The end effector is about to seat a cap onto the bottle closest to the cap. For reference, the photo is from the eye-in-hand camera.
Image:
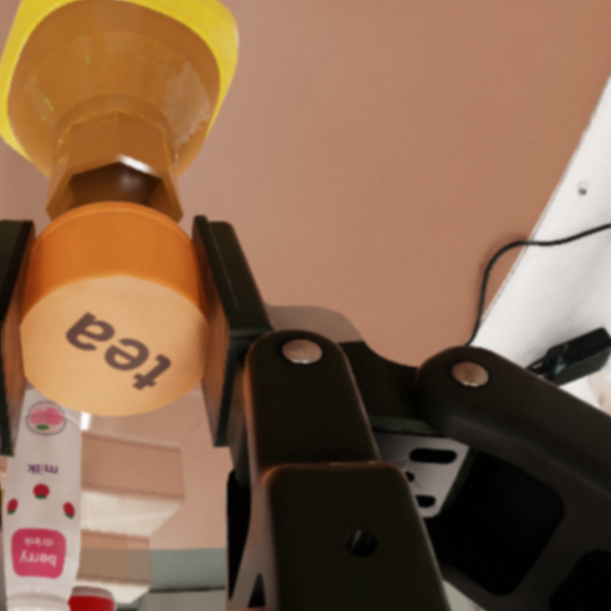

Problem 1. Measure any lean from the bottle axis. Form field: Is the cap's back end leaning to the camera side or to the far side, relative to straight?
The back end leans 5° to the camera side.
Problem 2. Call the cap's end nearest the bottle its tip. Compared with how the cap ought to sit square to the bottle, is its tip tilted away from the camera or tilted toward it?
Away from the camera
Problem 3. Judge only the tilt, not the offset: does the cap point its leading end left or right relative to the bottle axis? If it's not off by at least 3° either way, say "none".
none
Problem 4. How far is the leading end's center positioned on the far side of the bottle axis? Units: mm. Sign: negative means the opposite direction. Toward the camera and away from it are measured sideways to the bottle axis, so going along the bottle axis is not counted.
5.8
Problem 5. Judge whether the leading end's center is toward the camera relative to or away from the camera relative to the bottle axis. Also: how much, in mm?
Away, 5.8 mm
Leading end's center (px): (113,273)
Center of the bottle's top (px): (115,213)
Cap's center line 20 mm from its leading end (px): (114,351)
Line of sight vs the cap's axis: 37°
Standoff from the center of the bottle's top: 10.3 mm
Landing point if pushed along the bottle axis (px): (112,237)
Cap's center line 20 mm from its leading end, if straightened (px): (115,359)
